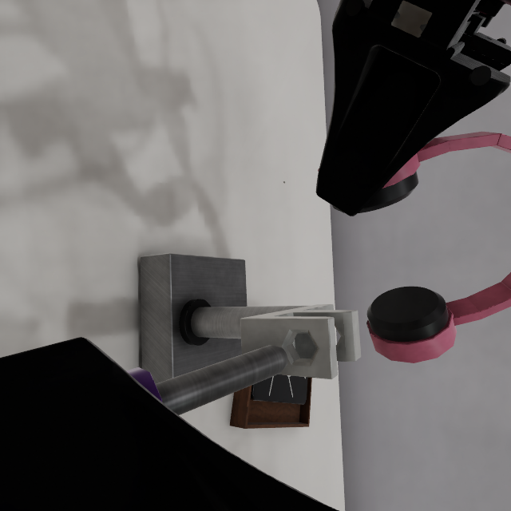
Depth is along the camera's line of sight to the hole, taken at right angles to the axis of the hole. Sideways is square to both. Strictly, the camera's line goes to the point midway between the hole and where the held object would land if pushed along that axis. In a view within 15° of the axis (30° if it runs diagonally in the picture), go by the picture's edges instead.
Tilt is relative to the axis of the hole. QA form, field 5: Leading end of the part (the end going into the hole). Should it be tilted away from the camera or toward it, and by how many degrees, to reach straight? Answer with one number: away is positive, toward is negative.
23.4°
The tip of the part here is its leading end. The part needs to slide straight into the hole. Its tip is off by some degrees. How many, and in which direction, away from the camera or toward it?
23.4 degrees, toward the camera.
